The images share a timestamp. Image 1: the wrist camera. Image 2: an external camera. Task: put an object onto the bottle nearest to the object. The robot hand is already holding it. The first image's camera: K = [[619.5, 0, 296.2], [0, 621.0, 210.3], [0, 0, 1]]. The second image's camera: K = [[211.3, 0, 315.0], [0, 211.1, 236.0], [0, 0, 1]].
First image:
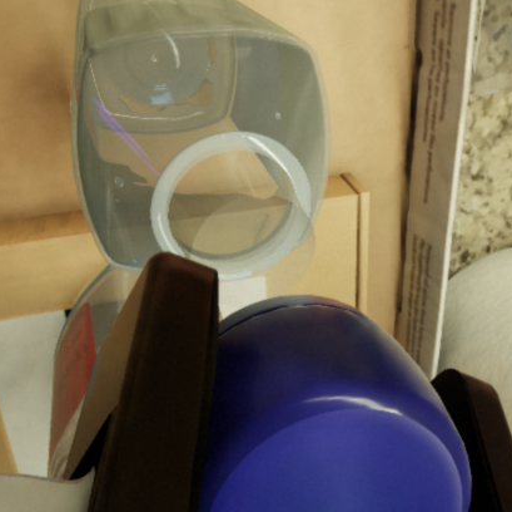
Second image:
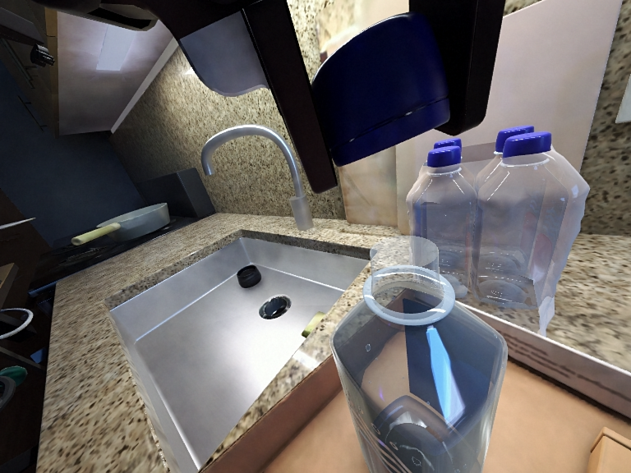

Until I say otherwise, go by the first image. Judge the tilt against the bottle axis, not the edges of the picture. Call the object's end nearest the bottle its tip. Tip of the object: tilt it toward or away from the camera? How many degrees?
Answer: Toward, 12°
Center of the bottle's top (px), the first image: [254, 253]
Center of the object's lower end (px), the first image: [288, 402]
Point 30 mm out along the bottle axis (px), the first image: [306, 358]
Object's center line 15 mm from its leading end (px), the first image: [318, 479]
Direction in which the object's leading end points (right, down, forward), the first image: [-0.23, -0.25, 0.94]
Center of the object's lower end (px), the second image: [387, 146]
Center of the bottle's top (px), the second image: [402, 250]
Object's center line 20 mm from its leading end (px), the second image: [364, 66]
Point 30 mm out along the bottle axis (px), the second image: [396, 165]
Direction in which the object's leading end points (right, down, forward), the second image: [0.38, 0.88, 0.28]
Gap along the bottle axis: 36.3 mm
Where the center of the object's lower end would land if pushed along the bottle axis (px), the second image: [396, 256]
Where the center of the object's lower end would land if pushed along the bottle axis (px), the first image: [230, 261]
